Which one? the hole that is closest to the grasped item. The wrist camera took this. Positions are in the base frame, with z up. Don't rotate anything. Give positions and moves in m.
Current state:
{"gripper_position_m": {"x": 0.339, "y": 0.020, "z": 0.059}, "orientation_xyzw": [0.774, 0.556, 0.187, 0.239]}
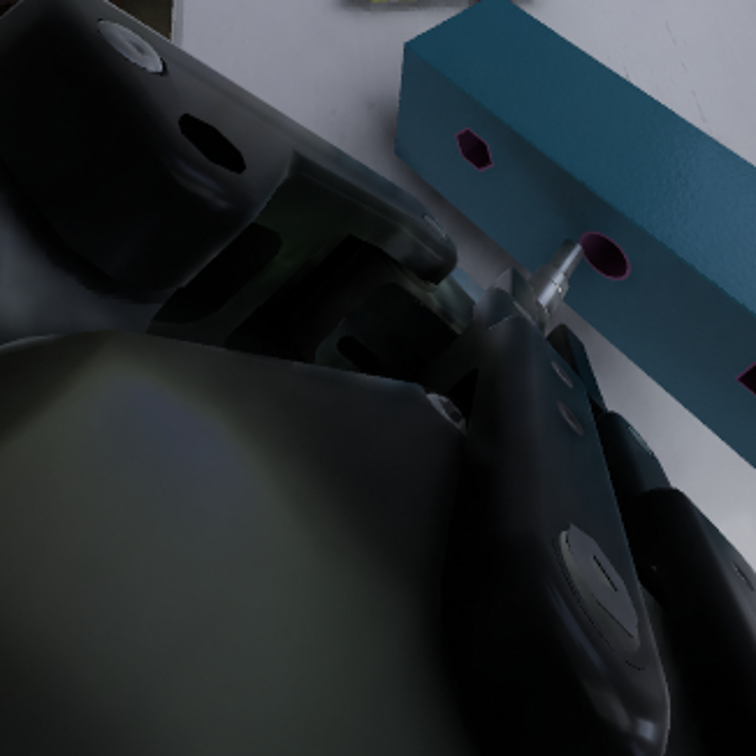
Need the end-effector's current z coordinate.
0.059 m
